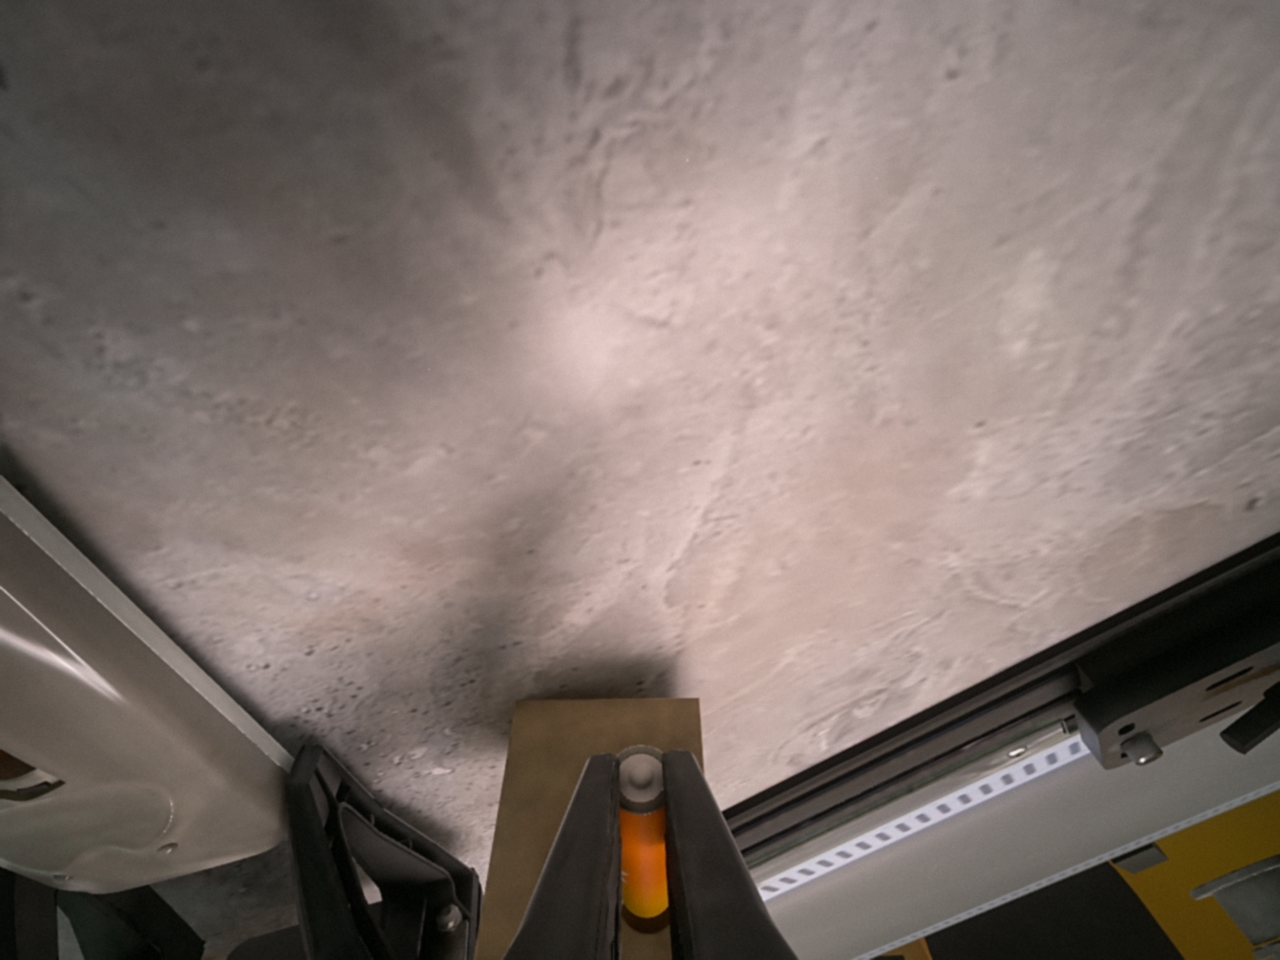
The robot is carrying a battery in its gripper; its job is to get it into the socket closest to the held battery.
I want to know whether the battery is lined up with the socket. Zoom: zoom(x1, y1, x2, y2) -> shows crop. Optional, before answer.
zoom(530, 740, 750, 960)
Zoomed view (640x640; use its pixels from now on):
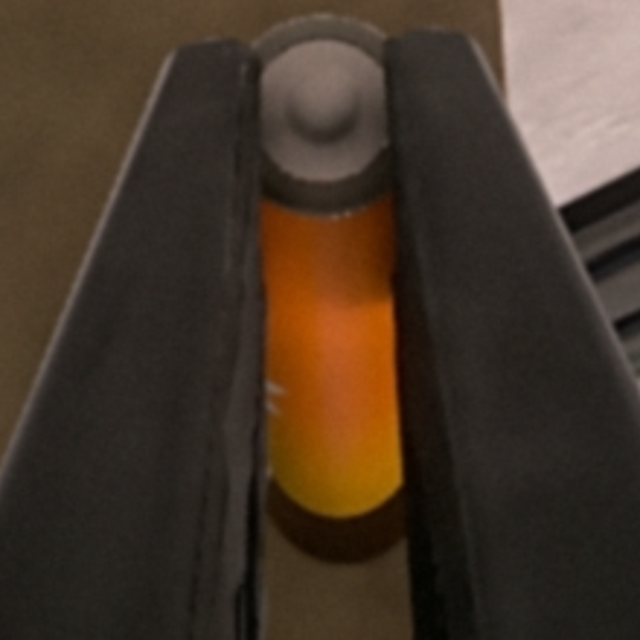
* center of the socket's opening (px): (343, 456)
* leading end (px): (339, 429)
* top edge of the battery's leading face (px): (339, 343)
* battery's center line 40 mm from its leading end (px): (324, 137)
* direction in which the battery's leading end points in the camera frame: [0.03, 0.78, 0.62]
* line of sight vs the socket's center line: 14 degrees
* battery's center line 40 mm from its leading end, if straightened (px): (316, 199)
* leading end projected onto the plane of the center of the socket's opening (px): (341, 448)

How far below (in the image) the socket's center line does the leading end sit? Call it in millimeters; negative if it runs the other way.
-0.5

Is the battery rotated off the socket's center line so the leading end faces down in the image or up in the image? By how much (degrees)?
down, 4 degrees
